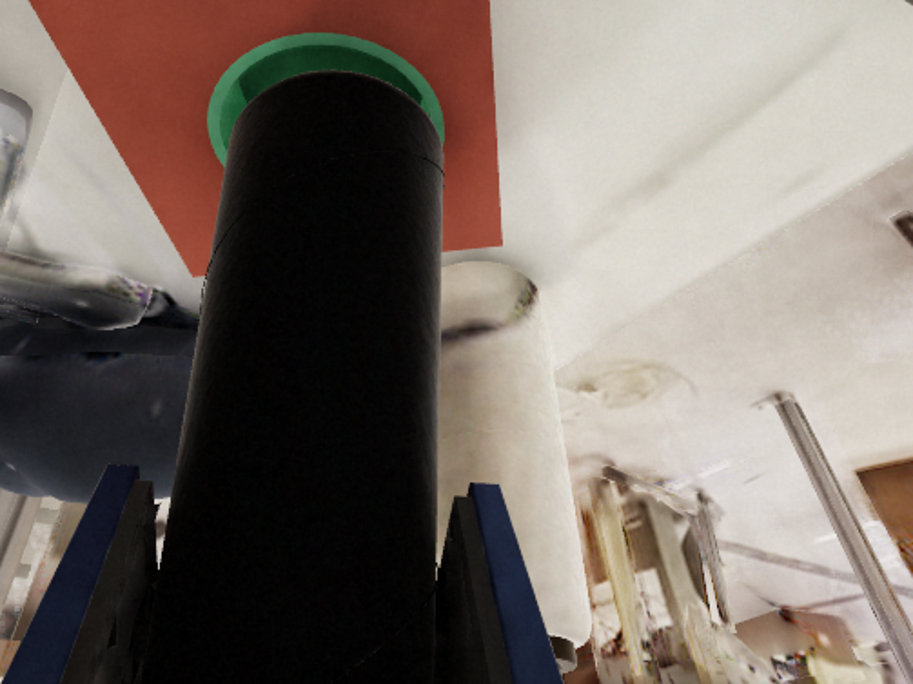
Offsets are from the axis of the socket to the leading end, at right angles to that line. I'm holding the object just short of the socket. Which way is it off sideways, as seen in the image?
Right.
